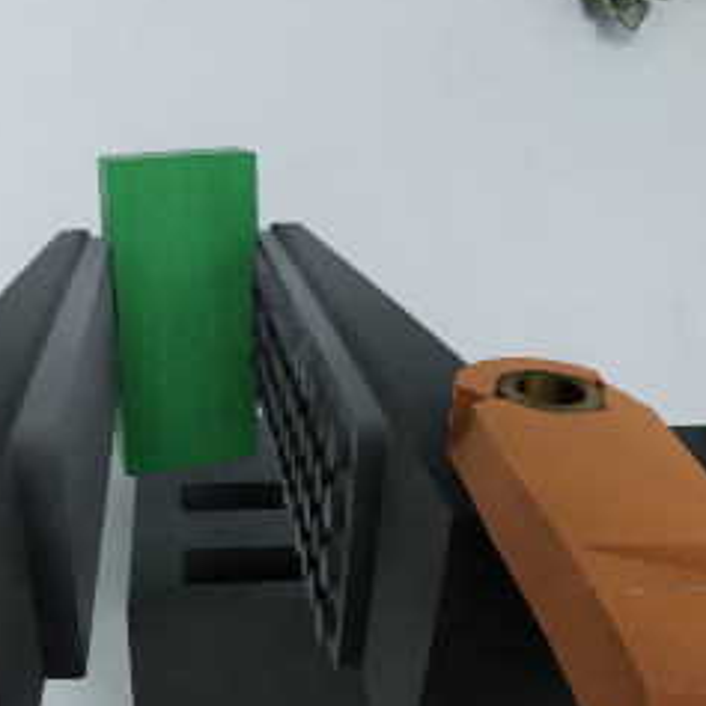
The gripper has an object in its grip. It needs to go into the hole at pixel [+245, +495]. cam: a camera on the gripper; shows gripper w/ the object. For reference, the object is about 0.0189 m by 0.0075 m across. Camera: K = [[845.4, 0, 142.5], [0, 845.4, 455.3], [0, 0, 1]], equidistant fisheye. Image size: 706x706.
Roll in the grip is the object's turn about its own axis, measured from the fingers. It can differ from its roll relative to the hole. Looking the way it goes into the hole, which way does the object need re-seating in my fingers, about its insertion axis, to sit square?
Clockwise
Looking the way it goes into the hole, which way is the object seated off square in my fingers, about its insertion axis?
Counterclockwise
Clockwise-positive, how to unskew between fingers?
+14°
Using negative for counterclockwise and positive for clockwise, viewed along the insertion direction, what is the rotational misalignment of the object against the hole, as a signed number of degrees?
-15°
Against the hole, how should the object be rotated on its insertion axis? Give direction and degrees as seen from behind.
Clockwise 15°
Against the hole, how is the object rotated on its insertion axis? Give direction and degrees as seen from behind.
Anticlockwise 15°
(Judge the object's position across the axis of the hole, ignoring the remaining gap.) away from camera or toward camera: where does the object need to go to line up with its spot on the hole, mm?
away from camera, 4.0 mm
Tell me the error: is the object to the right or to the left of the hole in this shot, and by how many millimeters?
To the left, 8.7 millimeters
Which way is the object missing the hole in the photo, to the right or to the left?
It's missing it to the left.
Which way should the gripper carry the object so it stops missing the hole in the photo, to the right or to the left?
It should carry it to the right.
